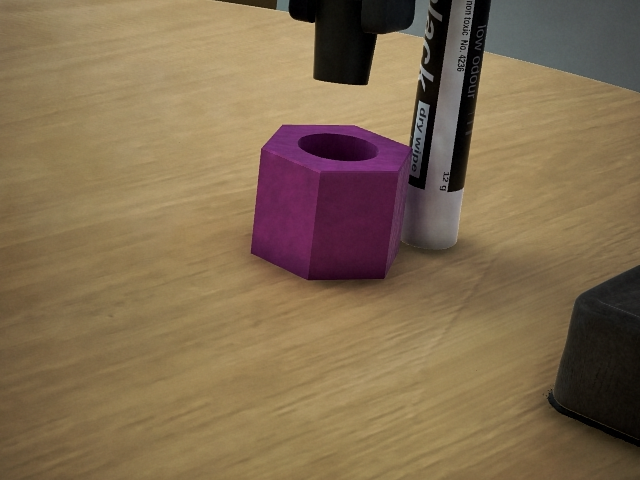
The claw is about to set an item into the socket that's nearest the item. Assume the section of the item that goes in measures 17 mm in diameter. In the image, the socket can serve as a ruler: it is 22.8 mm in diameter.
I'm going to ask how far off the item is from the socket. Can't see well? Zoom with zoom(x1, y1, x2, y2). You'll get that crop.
zoom(230, 0, 520, 290)
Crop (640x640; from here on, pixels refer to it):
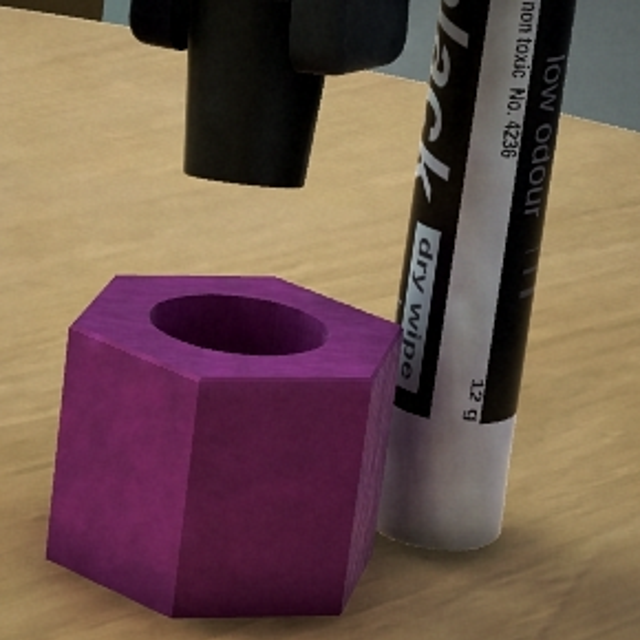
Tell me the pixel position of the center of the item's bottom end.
[243, 181]
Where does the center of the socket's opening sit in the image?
[239, 324]
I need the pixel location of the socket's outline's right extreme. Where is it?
[330, 335]
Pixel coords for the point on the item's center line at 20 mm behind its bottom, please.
[262, 18]
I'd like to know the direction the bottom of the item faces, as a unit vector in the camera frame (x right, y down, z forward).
[-0.11, 0.98, 0.16]
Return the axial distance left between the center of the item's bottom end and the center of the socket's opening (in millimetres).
18.7 mm
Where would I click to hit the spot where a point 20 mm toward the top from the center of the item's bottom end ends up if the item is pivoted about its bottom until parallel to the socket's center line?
[262, 23]
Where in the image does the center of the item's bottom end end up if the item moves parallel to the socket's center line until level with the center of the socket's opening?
[226, 323]
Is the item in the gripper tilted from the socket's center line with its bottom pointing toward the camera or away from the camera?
Toward
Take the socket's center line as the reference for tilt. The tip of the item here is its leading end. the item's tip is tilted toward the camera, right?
yes
